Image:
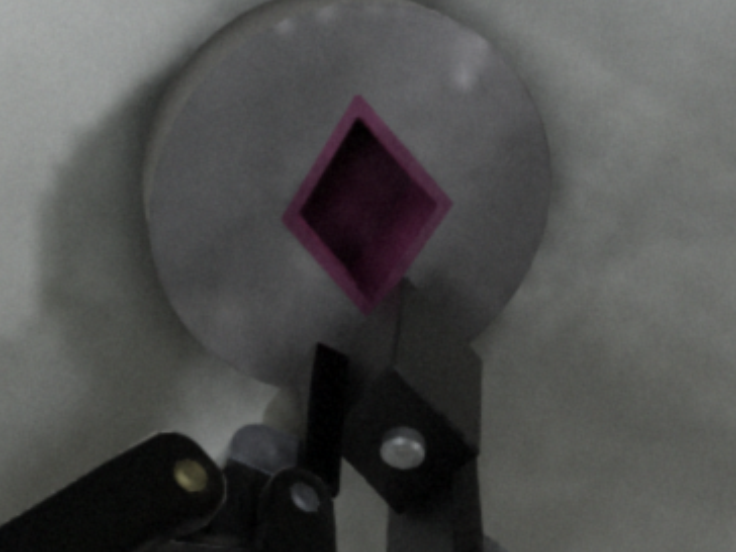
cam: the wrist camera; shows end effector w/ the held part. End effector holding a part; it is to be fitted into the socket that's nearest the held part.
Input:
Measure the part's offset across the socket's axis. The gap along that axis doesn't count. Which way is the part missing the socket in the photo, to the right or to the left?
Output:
It's missing it to the right.
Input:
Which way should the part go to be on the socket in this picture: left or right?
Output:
left
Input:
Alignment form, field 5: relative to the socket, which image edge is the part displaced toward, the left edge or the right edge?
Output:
Right edge
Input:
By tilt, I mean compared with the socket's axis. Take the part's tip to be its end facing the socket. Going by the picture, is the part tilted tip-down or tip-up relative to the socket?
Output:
tip-up
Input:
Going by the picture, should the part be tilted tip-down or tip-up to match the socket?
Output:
tip-down
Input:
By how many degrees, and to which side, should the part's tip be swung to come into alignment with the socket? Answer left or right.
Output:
23 degrees, left
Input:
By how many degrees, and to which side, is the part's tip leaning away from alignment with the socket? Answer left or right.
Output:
23 degrees, right
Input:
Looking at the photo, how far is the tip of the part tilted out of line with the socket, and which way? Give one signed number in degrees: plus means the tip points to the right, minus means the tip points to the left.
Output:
23°
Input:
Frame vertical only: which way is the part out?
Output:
Toward the bottom
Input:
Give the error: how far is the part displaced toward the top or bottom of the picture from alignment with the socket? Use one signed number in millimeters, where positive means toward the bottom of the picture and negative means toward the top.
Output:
+25.4 mm
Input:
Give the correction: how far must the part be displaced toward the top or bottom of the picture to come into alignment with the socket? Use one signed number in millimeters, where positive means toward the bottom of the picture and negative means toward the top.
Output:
-25.4 mm
